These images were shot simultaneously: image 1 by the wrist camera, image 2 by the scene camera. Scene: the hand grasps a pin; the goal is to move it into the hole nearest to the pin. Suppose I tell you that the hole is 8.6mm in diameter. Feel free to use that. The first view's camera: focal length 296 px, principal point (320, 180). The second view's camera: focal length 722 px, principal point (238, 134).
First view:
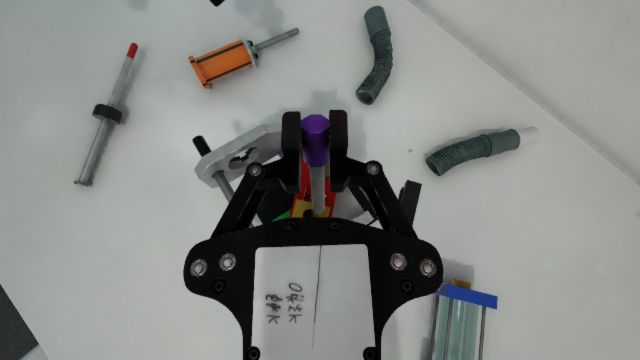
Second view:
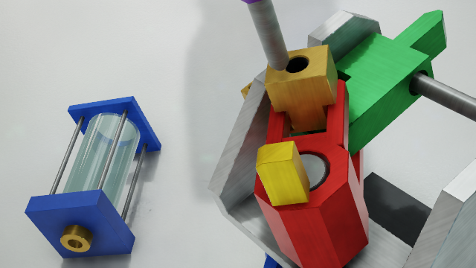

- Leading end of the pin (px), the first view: (318, 211)
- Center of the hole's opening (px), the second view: (296, 64)
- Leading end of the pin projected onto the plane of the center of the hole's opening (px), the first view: (318, 212)
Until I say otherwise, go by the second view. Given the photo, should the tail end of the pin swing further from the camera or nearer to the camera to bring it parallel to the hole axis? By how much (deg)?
22° further
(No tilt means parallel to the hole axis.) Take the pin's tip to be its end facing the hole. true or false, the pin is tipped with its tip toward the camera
false
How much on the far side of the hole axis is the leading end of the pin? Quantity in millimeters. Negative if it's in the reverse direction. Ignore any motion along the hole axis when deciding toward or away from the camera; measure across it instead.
-2.0
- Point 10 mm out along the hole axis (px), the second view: (289, 44)
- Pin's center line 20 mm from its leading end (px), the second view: (271, 38)
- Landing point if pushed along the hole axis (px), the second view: (283, 72)
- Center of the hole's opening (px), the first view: (310, 215)
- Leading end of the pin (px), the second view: (280, 65)
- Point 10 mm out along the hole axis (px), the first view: (310, 213)
